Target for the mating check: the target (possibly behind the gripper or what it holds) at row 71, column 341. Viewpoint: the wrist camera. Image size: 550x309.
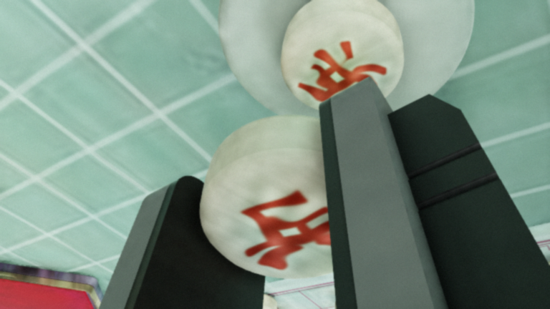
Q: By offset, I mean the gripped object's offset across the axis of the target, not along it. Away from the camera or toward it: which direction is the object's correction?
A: Away from the camera.

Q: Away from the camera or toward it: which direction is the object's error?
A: Toward the camera.

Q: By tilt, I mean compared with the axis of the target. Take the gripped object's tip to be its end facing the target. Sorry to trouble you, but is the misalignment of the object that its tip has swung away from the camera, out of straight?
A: Yes

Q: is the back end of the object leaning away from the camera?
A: no

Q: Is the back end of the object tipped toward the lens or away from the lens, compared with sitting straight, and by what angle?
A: Toward the lens, 9°

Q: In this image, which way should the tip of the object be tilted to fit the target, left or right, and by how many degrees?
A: Right, 4 degrees

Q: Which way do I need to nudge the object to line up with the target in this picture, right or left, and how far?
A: Right, 7 mm

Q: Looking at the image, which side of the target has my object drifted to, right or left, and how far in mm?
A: Left, 7 mm
